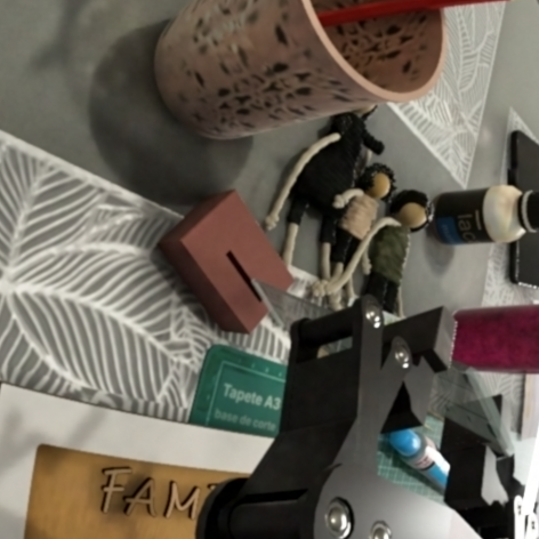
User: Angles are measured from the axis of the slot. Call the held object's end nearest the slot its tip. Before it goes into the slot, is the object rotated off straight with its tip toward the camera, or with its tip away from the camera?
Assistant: It's rotated with its tip away from the camera.

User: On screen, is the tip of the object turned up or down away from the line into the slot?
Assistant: up

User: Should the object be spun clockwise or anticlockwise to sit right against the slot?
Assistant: anticlockwise

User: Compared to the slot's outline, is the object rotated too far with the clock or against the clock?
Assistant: with

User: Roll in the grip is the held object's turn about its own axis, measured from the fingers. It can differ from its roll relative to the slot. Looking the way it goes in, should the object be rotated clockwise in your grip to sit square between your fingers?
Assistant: No

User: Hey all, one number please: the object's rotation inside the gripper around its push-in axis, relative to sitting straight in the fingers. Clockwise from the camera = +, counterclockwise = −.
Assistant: 8°

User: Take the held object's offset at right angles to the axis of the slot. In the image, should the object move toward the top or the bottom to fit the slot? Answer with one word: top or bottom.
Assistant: top

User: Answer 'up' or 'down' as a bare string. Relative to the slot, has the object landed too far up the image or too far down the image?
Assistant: down

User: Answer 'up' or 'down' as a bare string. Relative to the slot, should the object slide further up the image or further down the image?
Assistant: up

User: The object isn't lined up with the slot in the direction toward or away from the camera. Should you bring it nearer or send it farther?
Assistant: Nearer

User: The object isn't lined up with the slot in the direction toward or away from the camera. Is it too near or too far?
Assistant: Too far
